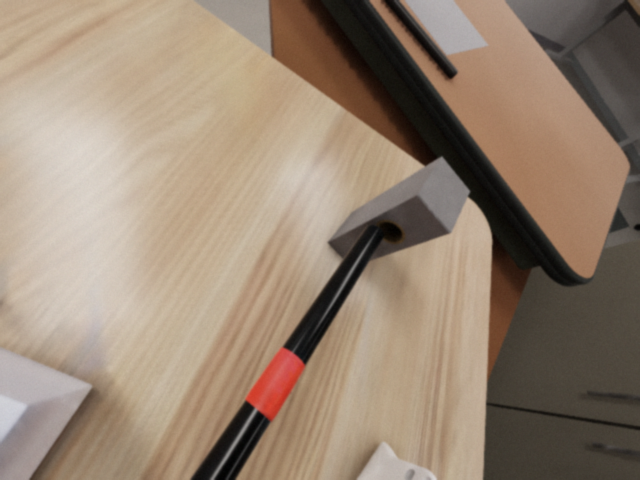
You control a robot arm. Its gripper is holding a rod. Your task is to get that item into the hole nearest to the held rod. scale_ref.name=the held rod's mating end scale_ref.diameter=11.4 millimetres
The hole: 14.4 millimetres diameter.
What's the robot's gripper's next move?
Tilt the rod's tail end 3° further from the camera, pivoting on its leading end. Shift the rod 6.9 mm to the right. Then guide it straight in.
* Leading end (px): (374, 231)
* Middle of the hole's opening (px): (389, 232)
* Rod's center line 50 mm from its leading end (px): (330, 299)
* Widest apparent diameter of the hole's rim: 26 px
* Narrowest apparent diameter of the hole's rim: 17 px
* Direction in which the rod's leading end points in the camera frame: [0.52, -0.63, 0.58]
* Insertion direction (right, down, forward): [0.54, -0.65, 0.54]
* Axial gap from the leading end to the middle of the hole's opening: 5.5 mm
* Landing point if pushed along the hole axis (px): (379, 225)
